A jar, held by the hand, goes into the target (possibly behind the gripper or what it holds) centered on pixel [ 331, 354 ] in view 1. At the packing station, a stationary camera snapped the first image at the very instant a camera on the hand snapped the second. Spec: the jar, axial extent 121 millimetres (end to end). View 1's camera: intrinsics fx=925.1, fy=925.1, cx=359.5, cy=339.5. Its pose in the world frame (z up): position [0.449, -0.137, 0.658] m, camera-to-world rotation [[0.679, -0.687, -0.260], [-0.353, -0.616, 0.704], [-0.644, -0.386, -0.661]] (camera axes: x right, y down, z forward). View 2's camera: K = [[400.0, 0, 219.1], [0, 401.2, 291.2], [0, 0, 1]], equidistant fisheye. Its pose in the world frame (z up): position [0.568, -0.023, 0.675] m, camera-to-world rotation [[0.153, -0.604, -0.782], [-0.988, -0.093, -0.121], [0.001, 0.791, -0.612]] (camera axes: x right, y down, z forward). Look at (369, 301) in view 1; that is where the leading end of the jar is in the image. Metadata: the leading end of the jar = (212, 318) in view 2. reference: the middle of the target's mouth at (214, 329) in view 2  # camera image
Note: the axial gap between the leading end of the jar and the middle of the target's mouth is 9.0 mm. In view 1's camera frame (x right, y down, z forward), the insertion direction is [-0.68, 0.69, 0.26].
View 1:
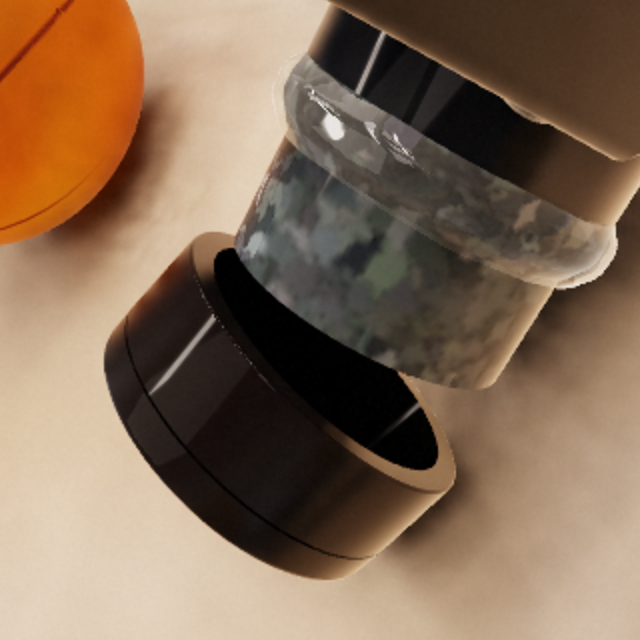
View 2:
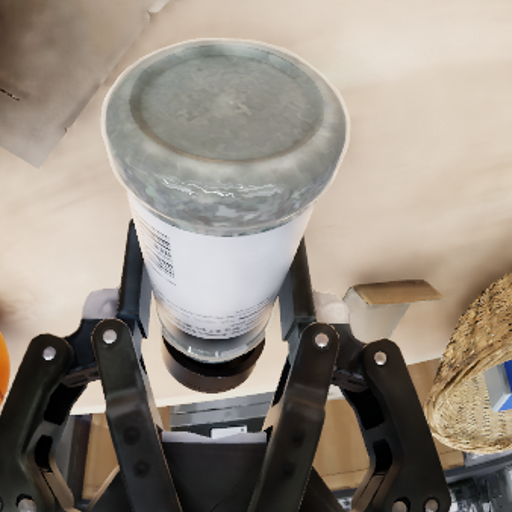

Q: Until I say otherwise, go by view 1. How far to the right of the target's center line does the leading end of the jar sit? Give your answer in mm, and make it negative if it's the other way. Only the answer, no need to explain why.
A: -1.4
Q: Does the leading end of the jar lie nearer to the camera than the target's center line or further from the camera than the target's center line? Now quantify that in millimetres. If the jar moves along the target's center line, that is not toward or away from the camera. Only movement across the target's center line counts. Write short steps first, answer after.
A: View 1: leading end at (369, 301), target at (331, 354)
View 2: leading end at (212, 318), target at (214, 329)
Let g be the gap along the axis, d the offset away from view 1's camera, and s the offset to the right in view 1
s ≈ -1.4 mm
In view 1 it looks 9.0 mm out along the axis: 0.96 g + 0.29 d = 9.0
In view 2 it looks -1.9 mm across the axis (right is positive): -0.87 d + 0.5 s = -1.9
Solving: g = 9.0 mm, d = 1.4 mm
So: 1.4 mm further
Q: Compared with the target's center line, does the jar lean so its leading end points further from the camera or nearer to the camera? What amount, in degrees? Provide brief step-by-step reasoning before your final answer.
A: If it were straight, the jar would be seen about 77° from end-on
It's seen about 73° from end-on
Its rear end leans 77 - 73 = 4° nearer to the camera, so its leading end points further from the camera
So: 4 degrees further
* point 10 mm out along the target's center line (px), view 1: (379, 305)
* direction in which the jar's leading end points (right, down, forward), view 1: [-0.47, 0.82, 0.33]
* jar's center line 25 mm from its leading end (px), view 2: (214, 296)
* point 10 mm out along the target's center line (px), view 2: (217, 317)
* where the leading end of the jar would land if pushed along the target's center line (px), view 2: (210, 329)
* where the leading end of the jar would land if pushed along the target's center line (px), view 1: (326, 345)
